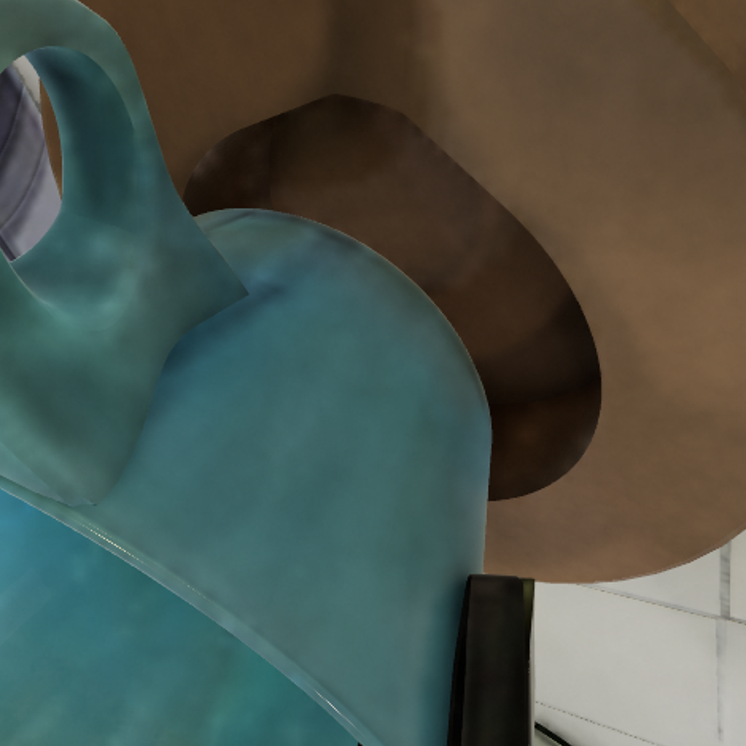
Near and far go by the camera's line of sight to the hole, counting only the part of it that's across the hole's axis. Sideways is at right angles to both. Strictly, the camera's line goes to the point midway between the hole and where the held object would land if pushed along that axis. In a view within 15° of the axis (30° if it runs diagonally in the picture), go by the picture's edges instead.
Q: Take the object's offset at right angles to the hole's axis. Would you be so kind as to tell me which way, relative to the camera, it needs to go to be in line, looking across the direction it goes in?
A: Toward the camera

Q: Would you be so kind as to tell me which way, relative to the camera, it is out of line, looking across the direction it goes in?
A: Away from the camera

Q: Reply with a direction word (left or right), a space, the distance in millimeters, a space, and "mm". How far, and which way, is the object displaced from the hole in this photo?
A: left 4 mm

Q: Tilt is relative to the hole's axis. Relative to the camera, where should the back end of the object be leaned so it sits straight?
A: Away from the camera
